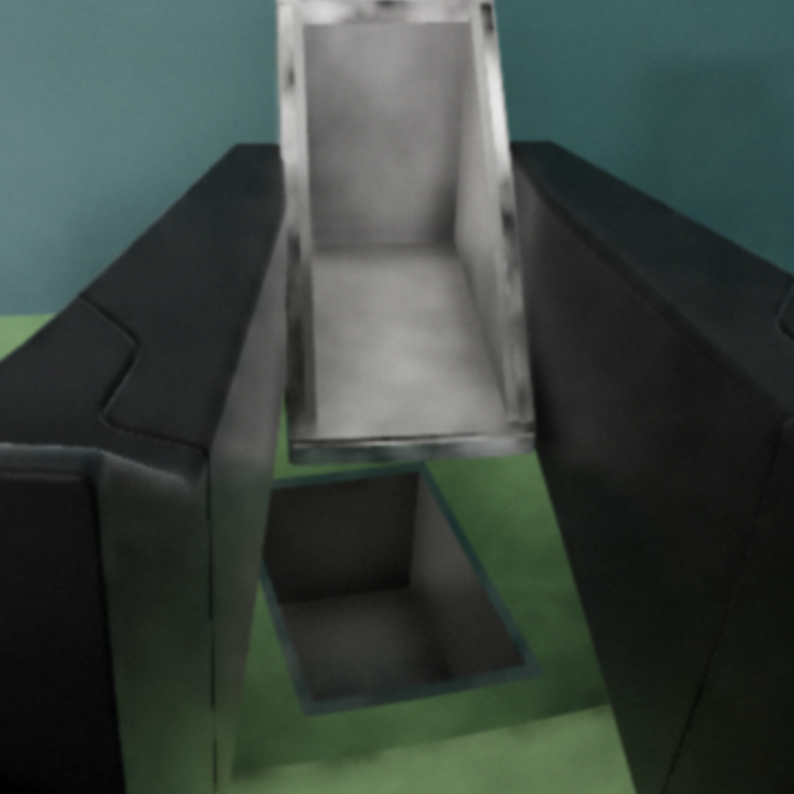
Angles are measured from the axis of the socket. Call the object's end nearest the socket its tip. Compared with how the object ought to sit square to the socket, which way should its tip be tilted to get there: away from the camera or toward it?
Toward it

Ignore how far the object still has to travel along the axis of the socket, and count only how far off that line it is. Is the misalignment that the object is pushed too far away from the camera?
No

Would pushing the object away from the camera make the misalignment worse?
No

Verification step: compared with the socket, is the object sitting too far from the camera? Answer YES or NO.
NO

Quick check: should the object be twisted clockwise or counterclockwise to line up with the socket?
counterclockwise
